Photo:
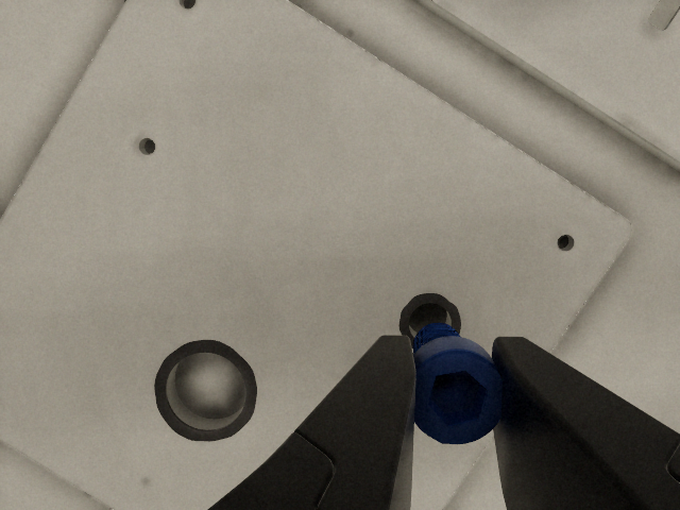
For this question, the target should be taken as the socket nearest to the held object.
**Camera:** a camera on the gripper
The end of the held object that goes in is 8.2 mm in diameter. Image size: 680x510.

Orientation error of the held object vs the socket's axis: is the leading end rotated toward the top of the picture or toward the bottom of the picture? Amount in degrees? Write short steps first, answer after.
Leading end at (437, 346)
20 mm back along its center line: (449, 379)
If it were straight, that would be at (449, 379)
The difference has a component of 0.1 px toward the bottom of the picture
At about 7.0 px/mm, that's 0.1 / 7.0 = 0.0 mm
Its back end leans asin(0.0 / 20) = 0° that way
Answer: 0°
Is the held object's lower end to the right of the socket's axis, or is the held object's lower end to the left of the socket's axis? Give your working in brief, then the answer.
Leading end at (437, 346), socket at (430, 324)
Gap along the axis ≈ 33.7 mm
Pushed straight in, it lands at (423, 308)
Its miss has a component of 7.2 px left
Scale that way ≈ 4.86 px/mm
Offset = 7.2 / 4.86 = 1.5 mm
Answer: Left
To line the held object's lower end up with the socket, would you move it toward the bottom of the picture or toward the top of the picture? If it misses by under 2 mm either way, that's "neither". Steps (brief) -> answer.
Leading end at (437, 346), socket at (430, 324)
Gap along the axis ≈ 33.7 mm
Pushed straight in, it lands at (423, 308)
Its miss has a component of 15.8 px toward the top of the picture
Scale that way ≈ 4.76 px/mm
Offset = 15.8 / 4.76 = 3.3 mm
Answer: Down
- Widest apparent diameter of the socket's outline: 43 px
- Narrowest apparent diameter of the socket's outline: 42 px
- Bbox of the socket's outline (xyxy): [408, 303, 451, 344]
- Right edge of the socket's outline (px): (451, 324)
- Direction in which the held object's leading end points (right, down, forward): [0.03, -0.12, 0.99]
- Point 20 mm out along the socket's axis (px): (438, 346)
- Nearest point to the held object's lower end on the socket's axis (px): (446, 365)
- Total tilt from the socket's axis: 0°
